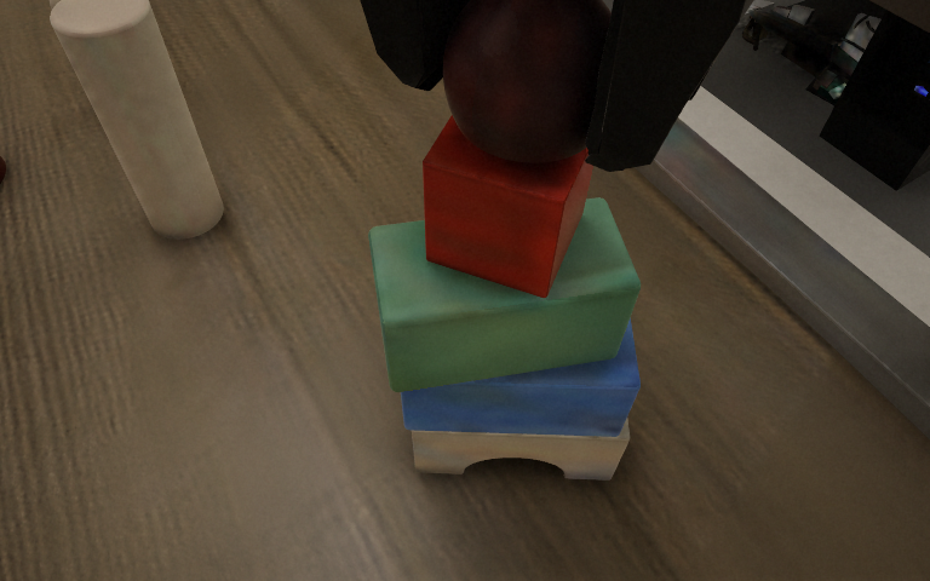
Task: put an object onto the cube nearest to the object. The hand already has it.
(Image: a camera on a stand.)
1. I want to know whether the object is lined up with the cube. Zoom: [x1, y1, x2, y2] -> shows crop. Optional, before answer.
[340, 0, 670, 330]
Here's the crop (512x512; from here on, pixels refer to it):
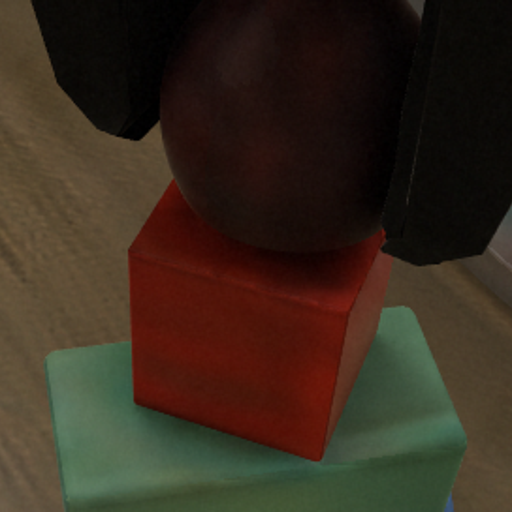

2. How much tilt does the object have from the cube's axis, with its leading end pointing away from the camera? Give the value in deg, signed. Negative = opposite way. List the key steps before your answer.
If it were straight, the object would be seen about 53° from end-on
It's seen about 53° from end-on
Its back end leans 53 - 53 = 0°
Final answer: 0

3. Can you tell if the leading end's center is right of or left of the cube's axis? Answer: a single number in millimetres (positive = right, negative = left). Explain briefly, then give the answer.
Leading end at (291, 176), cube at (273, 212)
Gap along the axis ≈ 5.5 mm
Pushed straight on, it lands at (287, 212)
Its miss has a component of 13.7 px right
Scale that way ≈ 7.92 px/mm
Offset = 13.7 / 7.92 = 1.7 mm
Final answer: 1.7

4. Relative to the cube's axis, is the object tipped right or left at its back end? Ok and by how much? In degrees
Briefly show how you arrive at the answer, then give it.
Leading end at (291, 176)
20 mm back along its center line: (310, 24)
If it were straight, that would be at (308, 23)
The difference has a component of 1.8 px right
At about 9.33 px/mm, that's 1.8 / 9.33 = 0.2 mm
Its back end leans asin(0.2 / 20) = 1° that way, so its leading end points left
Final answer: Right, 1°

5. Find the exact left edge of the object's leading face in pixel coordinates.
(173, 165)

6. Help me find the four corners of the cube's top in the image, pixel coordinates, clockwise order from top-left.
(203, 124), (412, 173), (357, 315), (123, 254)

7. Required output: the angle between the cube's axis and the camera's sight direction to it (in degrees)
51°

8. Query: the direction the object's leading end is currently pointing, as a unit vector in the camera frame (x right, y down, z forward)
[-0.03, 0.62, 0.79]

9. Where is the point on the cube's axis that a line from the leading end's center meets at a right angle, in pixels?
(277, 176)
